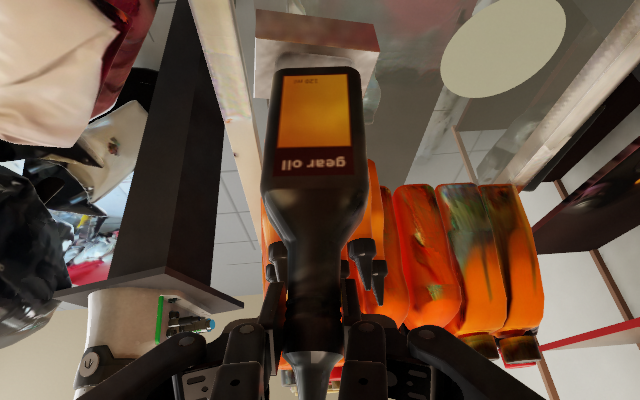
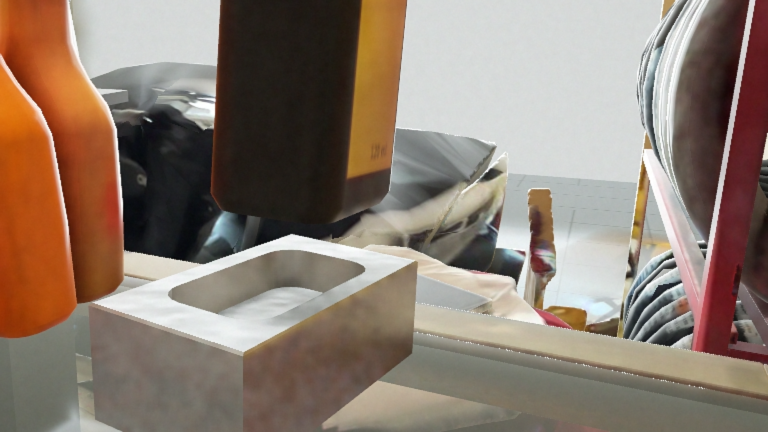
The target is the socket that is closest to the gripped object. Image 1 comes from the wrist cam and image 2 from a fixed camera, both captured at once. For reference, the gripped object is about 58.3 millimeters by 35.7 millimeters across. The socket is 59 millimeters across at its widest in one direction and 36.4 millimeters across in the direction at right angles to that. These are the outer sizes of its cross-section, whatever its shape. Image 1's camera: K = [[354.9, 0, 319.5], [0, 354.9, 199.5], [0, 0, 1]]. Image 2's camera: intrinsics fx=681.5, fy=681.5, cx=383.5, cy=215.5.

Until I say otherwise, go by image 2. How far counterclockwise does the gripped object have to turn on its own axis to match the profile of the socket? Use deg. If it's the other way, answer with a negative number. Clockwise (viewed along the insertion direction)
-13

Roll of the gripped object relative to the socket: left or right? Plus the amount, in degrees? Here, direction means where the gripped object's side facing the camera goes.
Right, 13°

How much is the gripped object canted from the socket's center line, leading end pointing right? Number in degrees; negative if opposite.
-3

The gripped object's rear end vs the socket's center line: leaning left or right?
Right

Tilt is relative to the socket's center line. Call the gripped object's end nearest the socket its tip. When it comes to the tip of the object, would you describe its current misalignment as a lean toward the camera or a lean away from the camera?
Toward

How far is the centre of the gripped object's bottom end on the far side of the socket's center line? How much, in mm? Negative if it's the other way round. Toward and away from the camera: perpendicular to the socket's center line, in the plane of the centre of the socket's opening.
-5.0
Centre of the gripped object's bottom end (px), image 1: (316, 86)
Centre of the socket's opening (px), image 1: (314, 75)
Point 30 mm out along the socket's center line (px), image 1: (317, 104)
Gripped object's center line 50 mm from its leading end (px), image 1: (316, 141)
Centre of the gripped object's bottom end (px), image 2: (307, 204)
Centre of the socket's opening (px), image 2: (273, 279)
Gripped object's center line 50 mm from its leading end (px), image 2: (321, 21)
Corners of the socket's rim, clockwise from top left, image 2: (152, 294), (285, 246), (377, 266), (257, 326)
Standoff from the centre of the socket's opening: 24.1 mm
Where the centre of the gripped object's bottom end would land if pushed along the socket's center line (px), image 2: (305, 285)
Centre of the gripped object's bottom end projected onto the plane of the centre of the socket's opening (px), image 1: (314, 63)

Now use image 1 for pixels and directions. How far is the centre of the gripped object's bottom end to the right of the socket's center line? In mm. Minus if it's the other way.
1.1
